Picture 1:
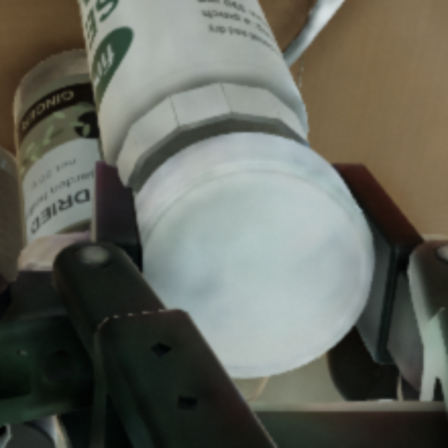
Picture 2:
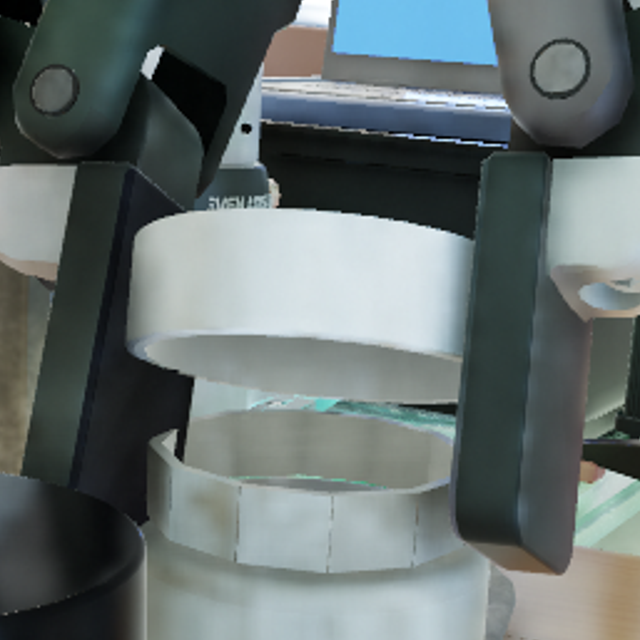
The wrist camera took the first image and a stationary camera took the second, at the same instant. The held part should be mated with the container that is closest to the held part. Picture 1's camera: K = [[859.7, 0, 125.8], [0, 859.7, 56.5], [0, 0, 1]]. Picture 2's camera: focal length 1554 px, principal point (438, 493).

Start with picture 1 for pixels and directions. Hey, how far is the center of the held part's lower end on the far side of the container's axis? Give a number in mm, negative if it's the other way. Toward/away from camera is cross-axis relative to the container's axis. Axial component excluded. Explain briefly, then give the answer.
Picture 1: leading end at (241, 238), container at (220, 185)
Picture 2: leading end at (324, 371), container at (316, 448)
Let g be the gap along the axis, d the offset away from picture 1's camera, and s the offset to the right in picture 1
s ≈ 0.7 mm
In picture 1 it looks 10.2 mm out along the axis: 0.75 g + 0.66 d = 10.2
In picture 2 it looks 8.2 mm out along the axis: 0.97 g - 0.26 d - 0.02 s = 8.2
Solving: g = 9.7 mm, d = 4.5 mm
So: 4.5

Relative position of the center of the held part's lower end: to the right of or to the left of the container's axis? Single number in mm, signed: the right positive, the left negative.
0.7

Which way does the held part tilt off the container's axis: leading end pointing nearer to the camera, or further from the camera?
Further

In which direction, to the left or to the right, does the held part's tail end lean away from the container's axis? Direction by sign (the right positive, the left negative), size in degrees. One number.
0
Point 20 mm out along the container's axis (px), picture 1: (248, 272)
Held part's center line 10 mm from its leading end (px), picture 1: (251, 268)
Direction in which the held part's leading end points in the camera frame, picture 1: [-0.04, -0.31, 0.95]
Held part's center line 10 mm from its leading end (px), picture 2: (333, 278)
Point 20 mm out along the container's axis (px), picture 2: (328, 267)
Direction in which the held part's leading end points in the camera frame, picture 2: [-0.08, 0.99, -0.09]
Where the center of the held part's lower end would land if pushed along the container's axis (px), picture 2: (318, 459)
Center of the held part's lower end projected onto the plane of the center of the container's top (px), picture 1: (228, 198)
